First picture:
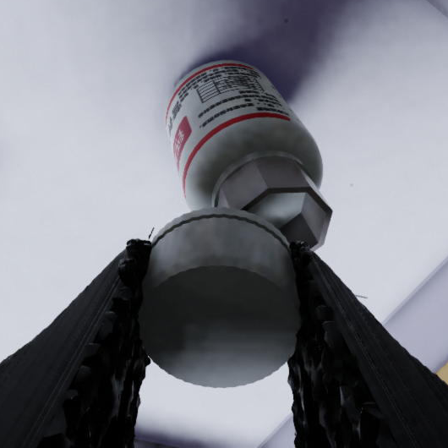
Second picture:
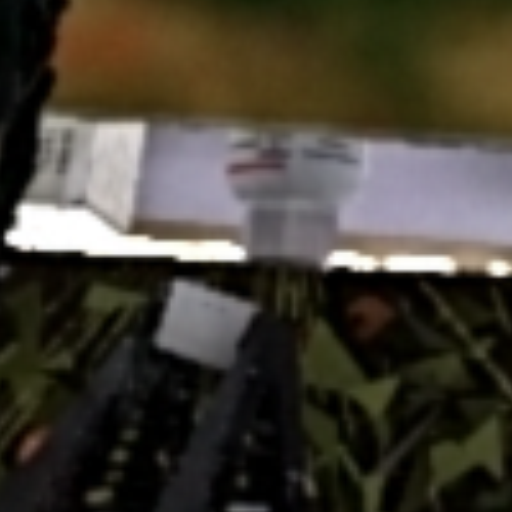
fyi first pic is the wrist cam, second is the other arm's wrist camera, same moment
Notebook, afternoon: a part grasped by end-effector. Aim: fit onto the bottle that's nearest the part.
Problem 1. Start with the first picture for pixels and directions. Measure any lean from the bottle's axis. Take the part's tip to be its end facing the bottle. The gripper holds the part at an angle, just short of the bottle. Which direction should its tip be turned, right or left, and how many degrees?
Left, 11 degrees
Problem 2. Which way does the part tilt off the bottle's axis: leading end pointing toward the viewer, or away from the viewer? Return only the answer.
Away
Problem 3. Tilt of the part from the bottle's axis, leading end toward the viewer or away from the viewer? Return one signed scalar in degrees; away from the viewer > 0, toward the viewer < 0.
9
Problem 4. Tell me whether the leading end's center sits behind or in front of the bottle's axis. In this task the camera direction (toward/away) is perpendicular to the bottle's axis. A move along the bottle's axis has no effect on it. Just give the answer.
In front
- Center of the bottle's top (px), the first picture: [280, 230]
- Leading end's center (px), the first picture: [219, 270]
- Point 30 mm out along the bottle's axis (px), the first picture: [339, 348]
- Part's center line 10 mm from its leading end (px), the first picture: [219, 307]
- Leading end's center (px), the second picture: [232, 299]
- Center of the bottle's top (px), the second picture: [286, 261]
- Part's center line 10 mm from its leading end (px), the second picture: [218, 340]
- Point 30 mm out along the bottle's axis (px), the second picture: [271, 392]
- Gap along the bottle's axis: 8.7 mm
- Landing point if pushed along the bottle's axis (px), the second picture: [237, 263]
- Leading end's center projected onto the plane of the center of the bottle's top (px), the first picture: [210, 240]
